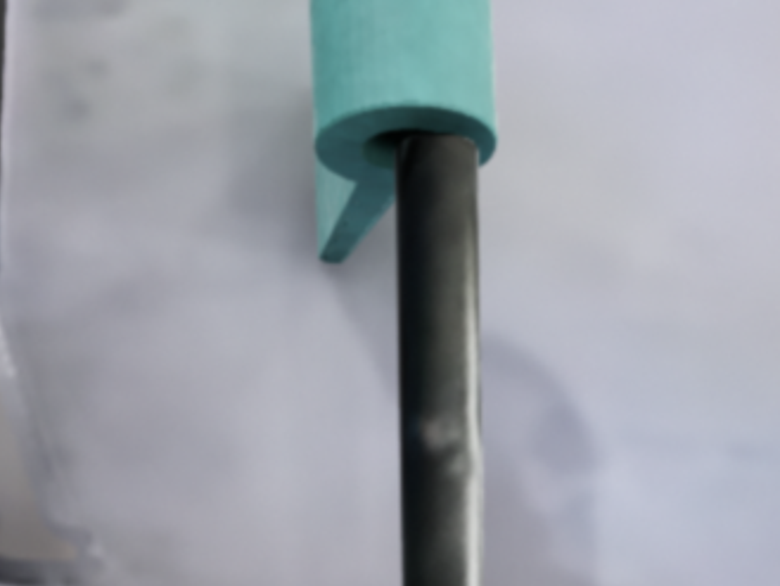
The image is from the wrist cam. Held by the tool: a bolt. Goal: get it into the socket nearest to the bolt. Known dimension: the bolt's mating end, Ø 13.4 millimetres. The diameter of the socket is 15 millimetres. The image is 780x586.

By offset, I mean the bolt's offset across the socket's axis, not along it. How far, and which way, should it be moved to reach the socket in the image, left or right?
5 mm left

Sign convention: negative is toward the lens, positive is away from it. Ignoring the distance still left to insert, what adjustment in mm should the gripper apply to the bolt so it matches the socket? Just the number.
4

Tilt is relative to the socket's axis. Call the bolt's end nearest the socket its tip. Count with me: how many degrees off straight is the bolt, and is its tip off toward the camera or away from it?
4.4 degrees, toward the camera.
